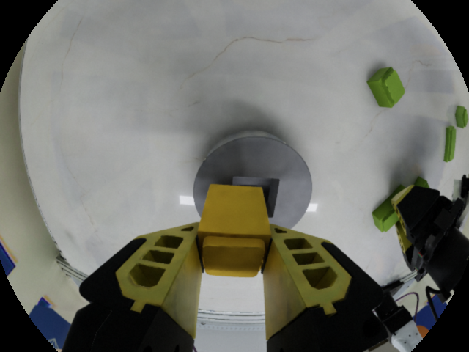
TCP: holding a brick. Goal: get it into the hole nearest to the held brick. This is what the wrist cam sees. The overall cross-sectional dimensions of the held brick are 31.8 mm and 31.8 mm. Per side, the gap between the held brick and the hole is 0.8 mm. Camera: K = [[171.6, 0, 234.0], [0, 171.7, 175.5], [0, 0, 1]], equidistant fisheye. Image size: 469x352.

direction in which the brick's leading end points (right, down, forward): [0.02, -0.48, 0.88]
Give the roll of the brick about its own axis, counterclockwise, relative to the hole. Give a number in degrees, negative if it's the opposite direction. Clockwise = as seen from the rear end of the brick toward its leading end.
-0.7
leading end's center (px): (234, 206)
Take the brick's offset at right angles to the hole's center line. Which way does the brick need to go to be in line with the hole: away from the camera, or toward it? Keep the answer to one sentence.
It needs to go away from the camera.
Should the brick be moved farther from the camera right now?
Yes
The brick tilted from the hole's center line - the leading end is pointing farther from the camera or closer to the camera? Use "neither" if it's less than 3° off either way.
closer
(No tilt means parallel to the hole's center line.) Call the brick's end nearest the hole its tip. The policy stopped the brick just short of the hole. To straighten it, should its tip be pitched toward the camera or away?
Its tip should be pitched away from the camera.
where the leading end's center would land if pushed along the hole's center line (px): (234, 195)
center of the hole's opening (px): (254, 198)
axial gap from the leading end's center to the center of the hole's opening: 15.3 mm
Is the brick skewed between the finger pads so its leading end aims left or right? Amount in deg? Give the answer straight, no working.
0.7° right
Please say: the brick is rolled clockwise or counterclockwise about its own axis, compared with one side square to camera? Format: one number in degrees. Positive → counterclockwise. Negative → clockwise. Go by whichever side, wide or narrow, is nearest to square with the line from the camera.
-2.1
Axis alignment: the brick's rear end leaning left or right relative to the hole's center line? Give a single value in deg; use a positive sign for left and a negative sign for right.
1.2
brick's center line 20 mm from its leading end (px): (233, 228)
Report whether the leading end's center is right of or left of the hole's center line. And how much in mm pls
14.1 mm left
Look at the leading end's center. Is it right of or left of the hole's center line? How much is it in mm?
14.1 mm left
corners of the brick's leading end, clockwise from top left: (209, 183), (262, 187), (255, 224), (210, 222)
